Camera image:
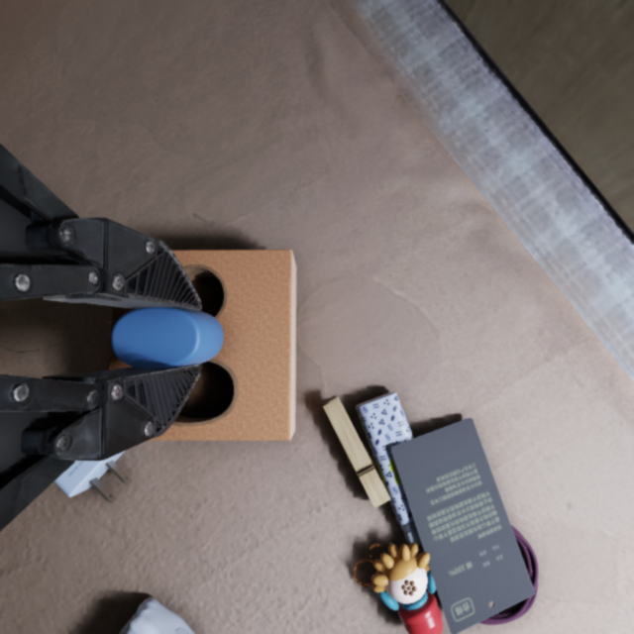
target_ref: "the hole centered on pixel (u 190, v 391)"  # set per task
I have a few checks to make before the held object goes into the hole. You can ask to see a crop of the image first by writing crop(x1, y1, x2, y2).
crop(40, 220, 290, 470)
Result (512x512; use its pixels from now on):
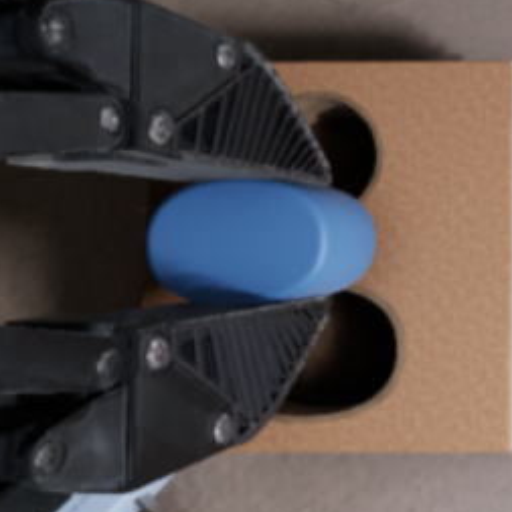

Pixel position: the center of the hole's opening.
[307, 350]

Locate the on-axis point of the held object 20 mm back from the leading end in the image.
[260, 241]

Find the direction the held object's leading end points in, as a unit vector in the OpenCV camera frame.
[0.04, 0.05, 1.00]

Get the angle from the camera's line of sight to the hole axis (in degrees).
18

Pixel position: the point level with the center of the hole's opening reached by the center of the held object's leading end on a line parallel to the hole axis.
[299, 242]

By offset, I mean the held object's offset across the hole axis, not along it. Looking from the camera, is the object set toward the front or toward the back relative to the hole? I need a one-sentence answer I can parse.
It is set toward the back.

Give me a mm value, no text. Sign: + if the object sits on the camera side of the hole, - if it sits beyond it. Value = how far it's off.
-5.0

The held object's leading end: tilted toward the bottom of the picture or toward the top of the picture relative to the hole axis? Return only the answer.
Up

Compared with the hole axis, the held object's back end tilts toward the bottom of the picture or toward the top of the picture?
Down
